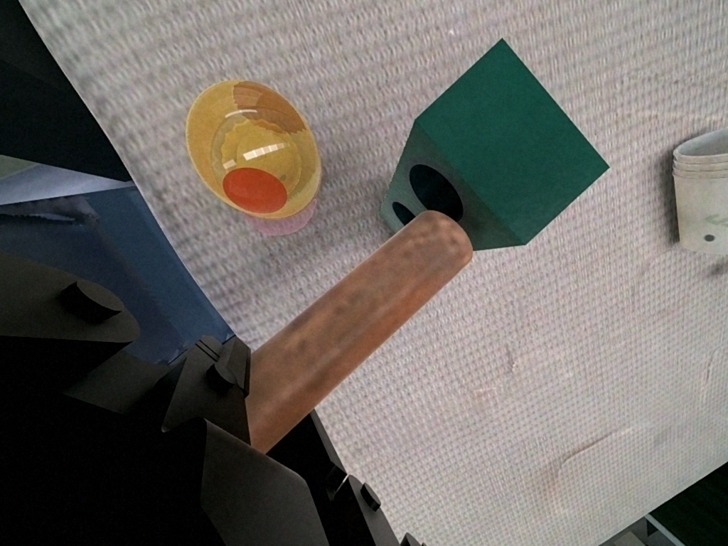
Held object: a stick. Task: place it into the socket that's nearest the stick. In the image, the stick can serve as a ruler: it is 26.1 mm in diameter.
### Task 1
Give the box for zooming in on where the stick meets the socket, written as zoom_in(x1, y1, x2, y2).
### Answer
zoom_in(240, 70, 630, 460)
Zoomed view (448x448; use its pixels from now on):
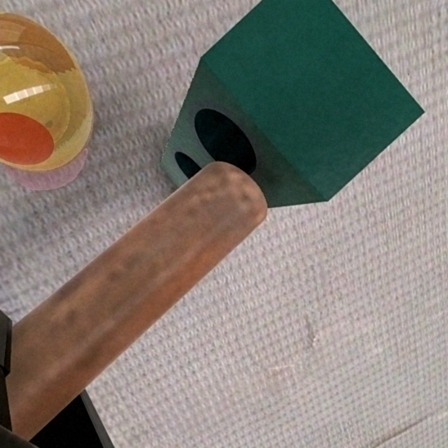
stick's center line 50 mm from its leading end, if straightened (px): [123, 295]
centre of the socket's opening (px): [223, 144]
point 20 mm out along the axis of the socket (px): [179, 184]
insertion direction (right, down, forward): [0.73, -0.68, -0.01]
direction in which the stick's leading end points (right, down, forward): [0.75, -0.64, 0.16]
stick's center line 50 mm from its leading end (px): [117, 295]
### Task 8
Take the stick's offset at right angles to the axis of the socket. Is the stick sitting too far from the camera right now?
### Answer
No
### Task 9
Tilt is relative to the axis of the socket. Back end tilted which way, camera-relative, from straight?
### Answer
Toward the camera.
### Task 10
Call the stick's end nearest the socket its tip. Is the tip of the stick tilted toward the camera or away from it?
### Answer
away
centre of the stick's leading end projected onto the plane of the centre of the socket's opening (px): [254, 174]
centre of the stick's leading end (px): [233, 193]
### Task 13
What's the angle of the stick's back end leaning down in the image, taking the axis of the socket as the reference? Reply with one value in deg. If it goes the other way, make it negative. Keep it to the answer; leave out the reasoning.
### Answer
-2
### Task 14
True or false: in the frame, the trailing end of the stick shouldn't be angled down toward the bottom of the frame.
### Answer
False
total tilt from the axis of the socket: 10 deg
